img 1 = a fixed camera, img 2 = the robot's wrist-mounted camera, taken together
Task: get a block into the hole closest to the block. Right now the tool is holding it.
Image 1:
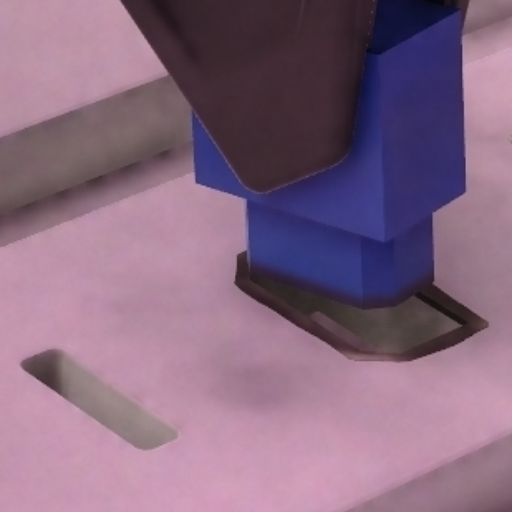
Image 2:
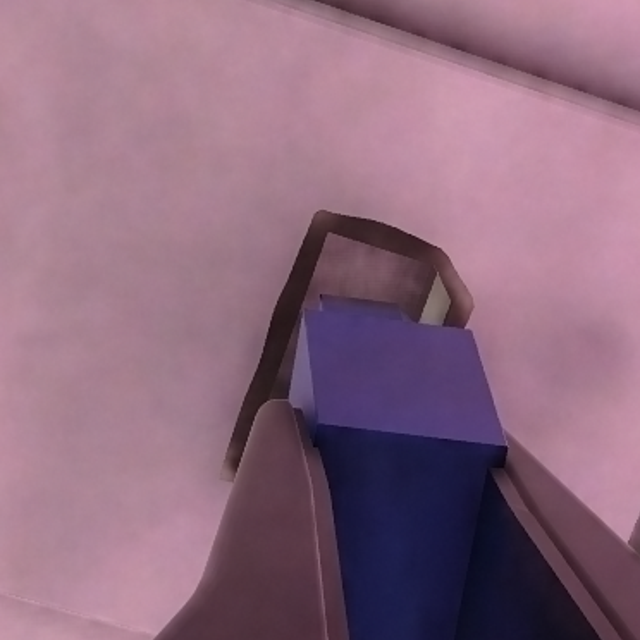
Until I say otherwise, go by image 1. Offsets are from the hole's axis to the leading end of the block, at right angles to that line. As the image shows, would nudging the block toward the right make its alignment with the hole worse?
No
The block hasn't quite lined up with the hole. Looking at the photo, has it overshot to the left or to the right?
It has overshot to the left.
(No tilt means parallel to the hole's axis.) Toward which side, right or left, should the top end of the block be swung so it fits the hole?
right
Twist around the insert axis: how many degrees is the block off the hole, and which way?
11°, counterclockwise
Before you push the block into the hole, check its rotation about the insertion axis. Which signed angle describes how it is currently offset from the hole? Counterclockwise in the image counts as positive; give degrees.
+11°
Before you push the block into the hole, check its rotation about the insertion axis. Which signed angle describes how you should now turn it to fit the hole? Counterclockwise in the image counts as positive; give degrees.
-11°
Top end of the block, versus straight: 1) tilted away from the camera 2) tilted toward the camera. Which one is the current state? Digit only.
1
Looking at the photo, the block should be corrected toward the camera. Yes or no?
Yes
